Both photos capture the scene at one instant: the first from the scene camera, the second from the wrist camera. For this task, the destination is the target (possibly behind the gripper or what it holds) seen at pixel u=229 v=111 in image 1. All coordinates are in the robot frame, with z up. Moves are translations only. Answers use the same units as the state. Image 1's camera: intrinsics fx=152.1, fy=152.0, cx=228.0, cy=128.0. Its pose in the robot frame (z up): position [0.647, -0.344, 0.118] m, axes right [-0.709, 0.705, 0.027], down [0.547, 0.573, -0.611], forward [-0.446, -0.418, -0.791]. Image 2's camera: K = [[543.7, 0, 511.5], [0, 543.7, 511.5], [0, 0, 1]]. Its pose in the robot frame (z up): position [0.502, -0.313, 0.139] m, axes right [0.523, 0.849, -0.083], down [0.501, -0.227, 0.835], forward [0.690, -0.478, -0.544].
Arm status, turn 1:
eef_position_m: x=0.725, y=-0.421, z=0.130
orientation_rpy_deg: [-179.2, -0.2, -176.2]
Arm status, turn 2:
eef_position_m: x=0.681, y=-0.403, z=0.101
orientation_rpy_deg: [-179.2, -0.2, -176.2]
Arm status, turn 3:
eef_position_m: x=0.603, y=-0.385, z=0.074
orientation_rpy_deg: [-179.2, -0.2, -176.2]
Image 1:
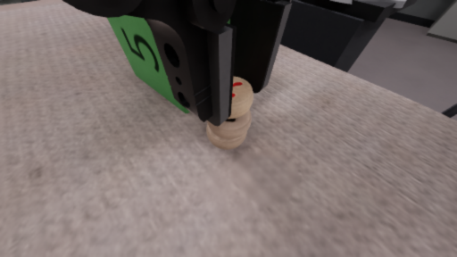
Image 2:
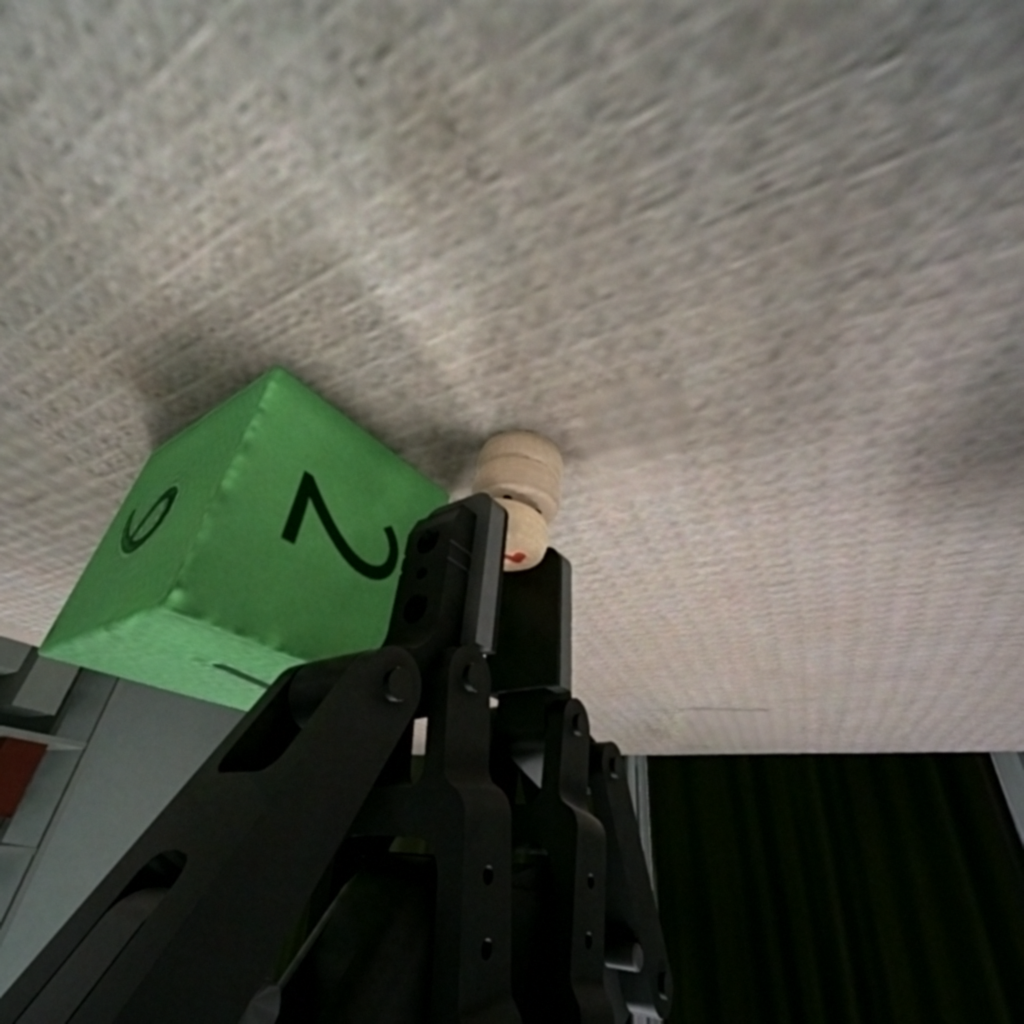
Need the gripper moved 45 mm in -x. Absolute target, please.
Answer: x=0.558, y=-0.385, z=0.074

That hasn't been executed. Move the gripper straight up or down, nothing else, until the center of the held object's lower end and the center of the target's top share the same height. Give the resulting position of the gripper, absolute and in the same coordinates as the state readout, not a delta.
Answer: x=0.603, y=-0.385, z=0.071

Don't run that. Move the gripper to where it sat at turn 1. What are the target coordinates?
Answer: x=0.725, y=-0.421, z=0.130
